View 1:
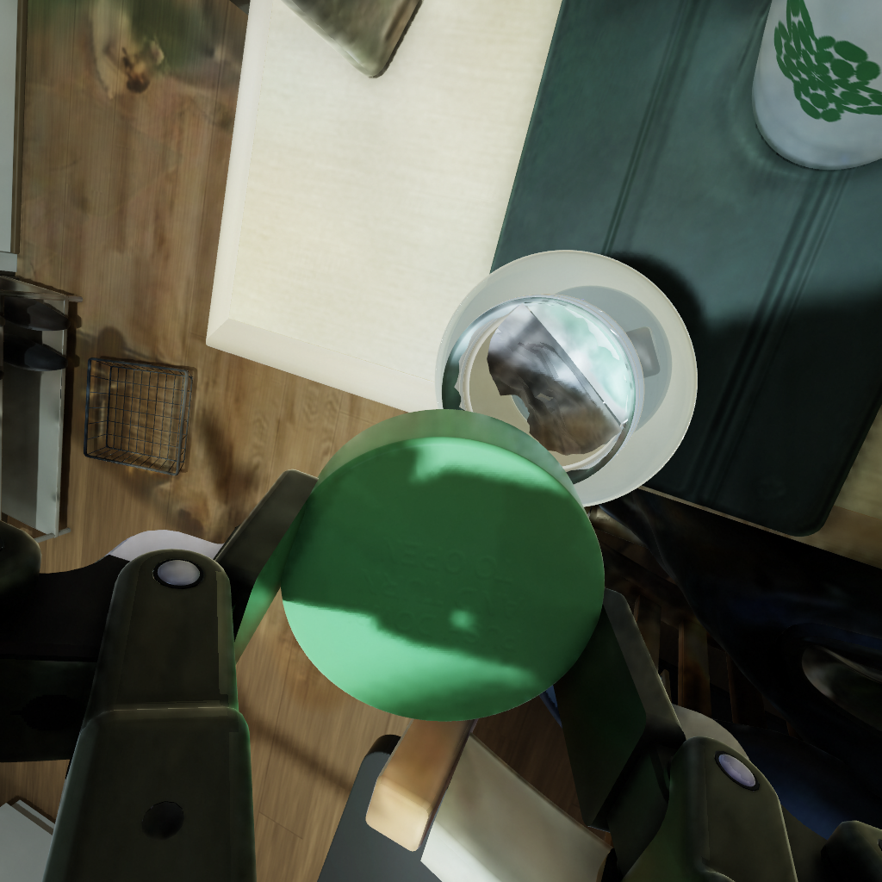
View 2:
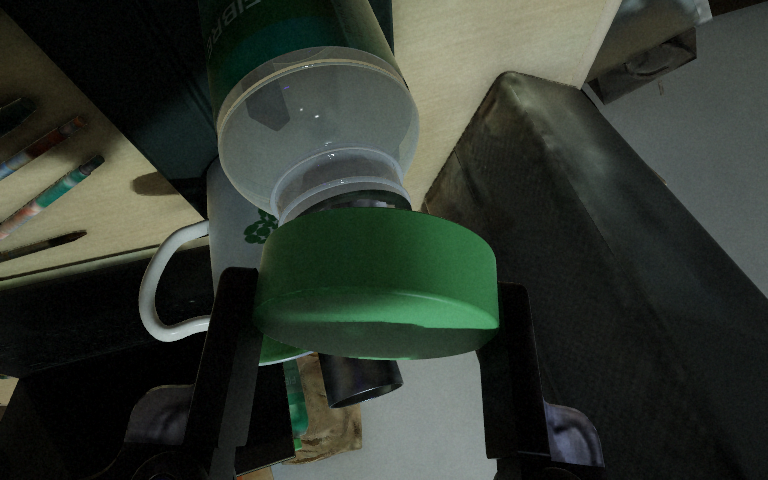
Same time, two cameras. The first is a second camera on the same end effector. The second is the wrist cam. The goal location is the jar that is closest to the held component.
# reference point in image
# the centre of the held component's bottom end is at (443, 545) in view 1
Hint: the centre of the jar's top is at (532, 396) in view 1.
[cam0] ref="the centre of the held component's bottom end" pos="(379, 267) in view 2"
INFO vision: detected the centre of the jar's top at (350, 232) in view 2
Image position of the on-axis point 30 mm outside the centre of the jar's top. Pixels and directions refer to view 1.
(505, 410)
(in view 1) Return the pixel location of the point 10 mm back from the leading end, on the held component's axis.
(442, 570)
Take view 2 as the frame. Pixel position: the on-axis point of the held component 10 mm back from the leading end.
(377, 302)
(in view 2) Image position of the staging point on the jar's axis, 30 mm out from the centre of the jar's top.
(373, 307)
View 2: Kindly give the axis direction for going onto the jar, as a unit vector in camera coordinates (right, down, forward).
[-0.29, -0.85, 0.44]
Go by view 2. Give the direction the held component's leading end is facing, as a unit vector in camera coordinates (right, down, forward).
[0.05, -0.88, 0.47]
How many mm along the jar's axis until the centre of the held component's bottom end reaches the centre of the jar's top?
30 mm
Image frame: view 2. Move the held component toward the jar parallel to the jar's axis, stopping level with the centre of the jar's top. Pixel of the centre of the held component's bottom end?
(350, 179)
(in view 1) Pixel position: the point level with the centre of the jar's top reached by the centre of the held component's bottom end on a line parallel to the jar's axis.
(481, 506)
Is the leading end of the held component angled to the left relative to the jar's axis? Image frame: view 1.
yes
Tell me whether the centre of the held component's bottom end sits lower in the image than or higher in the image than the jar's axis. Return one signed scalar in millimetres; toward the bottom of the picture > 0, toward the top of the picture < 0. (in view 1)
30
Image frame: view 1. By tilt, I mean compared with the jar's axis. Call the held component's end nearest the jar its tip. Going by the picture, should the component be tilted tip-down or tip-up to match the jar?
tip-down
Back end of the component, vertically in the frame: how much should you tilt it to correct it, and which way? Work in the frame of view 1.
7°, up
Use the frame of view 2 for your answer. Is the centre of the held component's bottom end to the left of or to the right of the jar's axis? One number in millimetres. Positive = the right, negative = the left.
5
